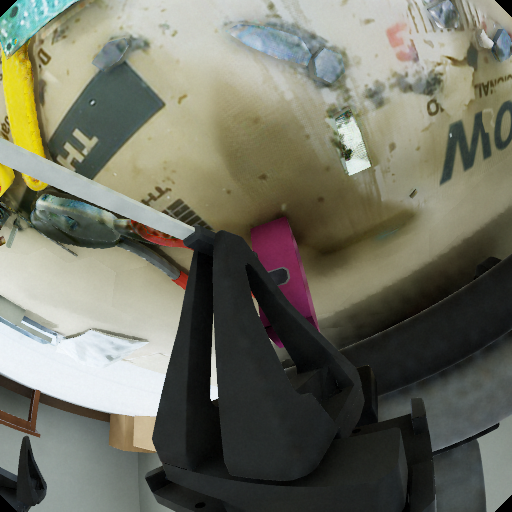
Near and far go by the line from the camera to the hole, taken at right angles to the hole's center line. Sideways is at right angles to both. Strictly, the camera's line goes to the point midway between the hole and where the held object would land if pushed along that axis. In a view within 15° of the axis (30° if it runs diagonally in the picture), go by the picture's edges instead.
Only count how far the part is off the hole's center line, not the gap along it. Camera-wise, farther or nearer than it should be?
Nearer
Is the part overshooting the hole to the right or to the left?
left
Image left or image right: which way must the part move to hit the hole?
Image right
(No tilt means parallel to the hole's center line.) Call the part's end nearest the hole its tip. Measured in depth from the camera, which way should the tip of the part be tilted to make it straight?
Toward the camera
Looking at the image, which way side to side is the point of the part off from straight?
Right
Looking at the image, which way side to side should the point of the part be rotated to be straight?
Left
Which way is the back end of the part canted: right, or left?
It's canted left.
